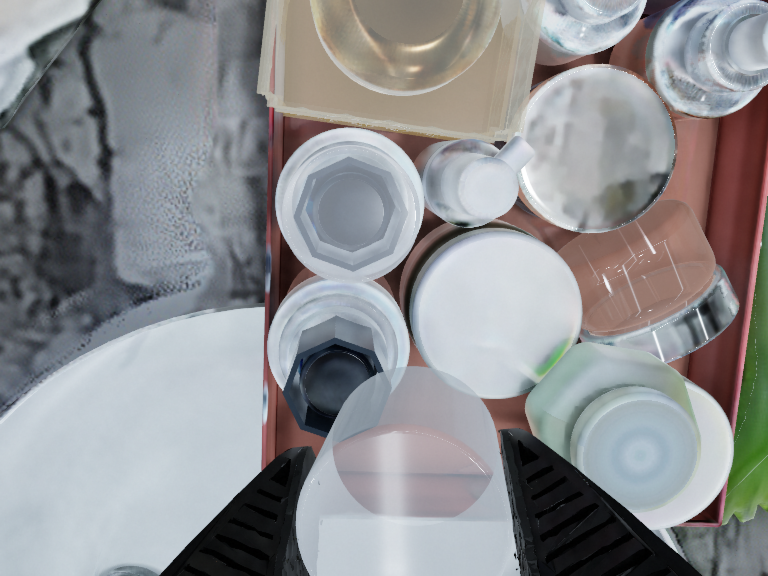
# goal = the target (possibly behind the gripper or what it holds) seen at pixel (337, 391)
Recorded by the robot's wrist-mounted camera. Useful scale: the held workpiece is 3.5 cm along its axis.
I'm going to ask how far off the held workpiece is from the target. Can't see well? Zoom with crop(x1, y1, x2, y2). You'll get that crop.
crop(160, 156, 580, 576)
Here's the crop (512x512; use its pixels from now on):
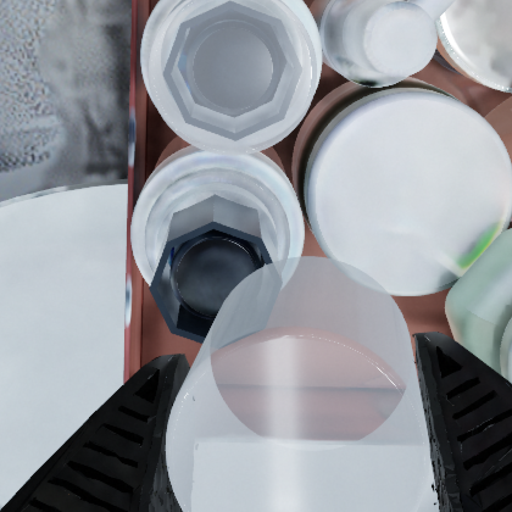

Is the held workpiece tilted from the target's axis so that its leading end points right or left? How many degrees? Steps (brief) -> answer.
Leading end at [310, 354]
30 mm back along its center line: [298, 438]
If it were straight, that would be at [332, 449]
The difference has a component of 32.8 px left
At about 8.16 px/mm, that's 32.8 / 8.16 = 4.0 mm
Its rear end leans asin(4.0 / 30) = 8° that way, so its leading end points right
Answer: 8° right

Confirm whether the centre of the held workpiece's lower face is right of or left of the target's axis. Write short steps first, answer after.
Leading end at [310, 354], target at [216, 286]
Gap along the axis ≈ 37.4 mm
Pushed straight on, it lands at [292, 280]
Its miss has a component of 76.5 px right
Scale that way ≈ 5.13 px/mm
Offset = 76.5 / 5.13 = 14.9 mm
Answer: Right

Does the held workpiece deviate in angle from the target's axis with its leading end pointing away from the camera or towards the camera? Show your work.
If it were straight, the held workpiece would be seen about 23° from end-on
It's seen about 20° from end-on
Its rear end leans 23 - 20 = 3° towards the camera, so its leading end points away from the camera
Answer: Away

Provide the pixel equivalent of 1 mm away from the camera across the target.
4.9

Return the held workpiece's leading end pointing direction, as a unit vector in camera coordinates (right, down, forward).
[0.09, -0.13, 0.99]

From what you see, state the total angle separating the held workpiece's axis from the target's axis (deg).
8
